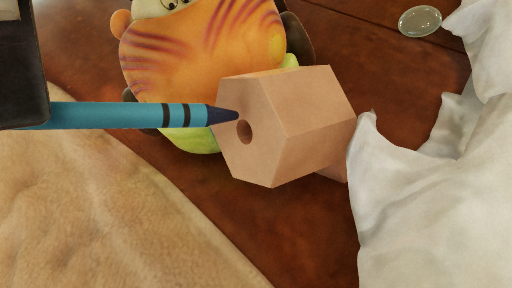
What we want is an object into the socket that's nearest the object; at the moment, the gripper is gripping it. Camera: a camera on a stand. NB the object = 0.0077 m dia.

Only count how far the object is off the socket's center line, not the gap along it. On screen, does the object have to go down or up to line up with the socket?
Down
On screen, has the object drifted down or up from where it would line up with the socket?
Up
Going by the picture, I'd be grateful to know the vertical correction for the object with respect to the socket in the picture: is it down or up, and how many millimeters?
Down, 6.0 mm
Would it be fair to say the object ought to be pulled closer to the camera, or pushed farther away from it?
pushed
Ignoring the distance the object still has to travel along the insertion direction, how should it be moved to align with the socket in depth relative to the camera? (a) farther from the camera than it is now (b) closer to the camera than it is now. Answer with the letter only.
a
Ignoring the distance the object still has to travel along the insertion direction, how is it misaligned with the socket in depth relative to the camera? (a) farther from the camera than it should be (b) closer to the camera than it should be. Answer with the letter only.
b
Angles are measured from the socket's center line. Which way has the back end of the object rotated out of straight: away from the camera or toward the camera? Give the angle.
Away from the camera, 9°
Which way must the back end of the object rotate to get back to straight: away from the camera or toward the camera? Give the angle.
Toward the camera, 9°
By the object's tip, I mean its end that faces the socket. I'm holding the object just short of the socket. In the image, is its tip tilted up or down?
Down
